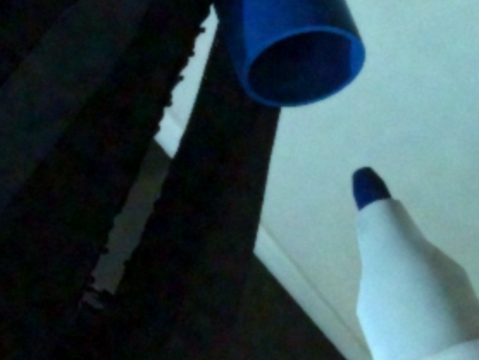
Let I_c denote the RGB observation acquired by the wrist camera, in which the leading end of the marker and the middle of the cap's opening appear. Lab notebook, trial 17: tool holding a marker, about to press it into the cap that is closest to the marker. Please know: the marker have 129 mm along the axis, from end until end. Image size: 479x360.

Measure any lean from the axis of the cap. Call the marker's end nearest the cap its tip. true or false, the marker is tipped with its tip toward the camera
false
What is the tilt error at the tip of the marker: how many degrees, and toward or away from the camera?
4° away from the camera
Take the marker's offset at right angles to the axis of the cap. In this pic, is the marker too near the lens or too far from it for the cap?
Too far
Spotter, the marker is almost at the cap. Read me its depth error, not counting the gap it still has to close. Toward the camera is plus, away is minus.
-1.7 mm
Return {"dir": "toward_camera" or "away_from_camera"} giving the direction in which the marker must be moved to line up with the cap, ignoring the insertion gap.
{"dir": "toward_camera"}
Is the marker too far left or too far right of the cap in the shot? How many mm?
Right, 1.9 mm
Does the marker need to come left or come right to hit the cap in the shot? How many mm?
Left, 1.9 mm
